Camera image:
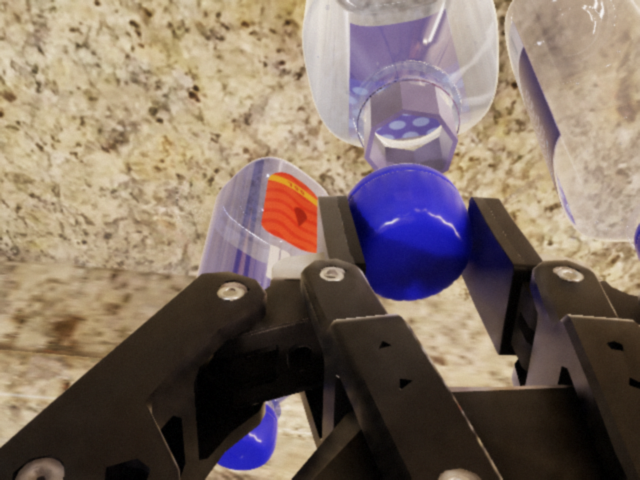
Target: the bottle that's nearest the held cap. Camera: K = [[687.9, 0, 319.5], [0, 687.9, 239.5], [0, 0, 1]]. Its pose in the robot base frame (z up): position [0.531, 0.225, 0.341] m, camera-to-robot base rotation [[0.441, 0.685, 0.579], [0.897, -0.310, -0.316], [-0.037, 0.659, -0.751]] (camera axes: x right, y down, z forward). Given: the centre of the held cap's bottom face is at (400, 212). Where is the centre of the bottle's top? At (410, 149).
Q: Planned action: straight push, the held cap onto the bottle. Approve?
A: Not yet. Swing the held cap's tail end 5 degrees left and 3 degrees to the far side, pivoting on its leading end. Shift the held cap 4 mm right and 2 mm to the near side. Then guide it straight on.

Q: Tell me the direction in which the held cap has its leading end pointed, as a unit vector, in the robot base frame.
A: [0.02, -0.11, -0.99]

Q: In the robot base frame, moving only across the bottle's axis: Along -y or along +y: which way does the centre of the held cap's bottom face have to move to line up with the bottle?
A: +y

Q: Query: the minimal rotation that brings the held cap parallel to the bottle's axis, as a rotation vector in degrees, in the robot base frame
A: [6, 1, 0]

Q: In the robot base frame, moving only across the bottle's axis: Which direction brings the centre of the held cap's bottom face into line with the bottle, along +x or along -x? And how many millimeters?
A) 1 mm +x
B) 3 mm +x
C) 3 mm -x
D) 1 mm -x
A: D

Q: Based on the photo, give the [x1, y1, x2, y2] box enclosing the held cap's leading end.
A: [341, 160, 460, 258]

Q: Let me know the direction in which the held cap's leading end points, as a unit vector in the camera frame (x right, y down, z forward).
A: [-0.05, -0.61, 0.79]

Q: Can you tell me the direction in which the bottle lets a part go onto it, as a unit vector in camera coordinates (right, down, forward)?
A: [0.04, -0.66, 0.75]

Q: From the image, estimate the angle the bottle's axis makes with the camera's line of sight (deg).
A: 34 degrees

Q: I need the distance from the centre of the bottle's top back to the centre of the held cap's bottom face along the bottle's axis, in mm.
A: 24 mm

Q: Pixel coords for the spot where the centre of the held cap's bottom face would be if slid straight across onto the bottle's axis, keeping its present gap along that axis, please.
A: (416, 203)

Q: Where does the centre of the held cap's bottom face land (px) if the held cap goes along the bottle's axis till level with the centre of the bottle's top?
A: (396, 158)

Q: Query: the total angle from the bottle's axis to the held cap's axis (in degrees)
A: 6 degrees
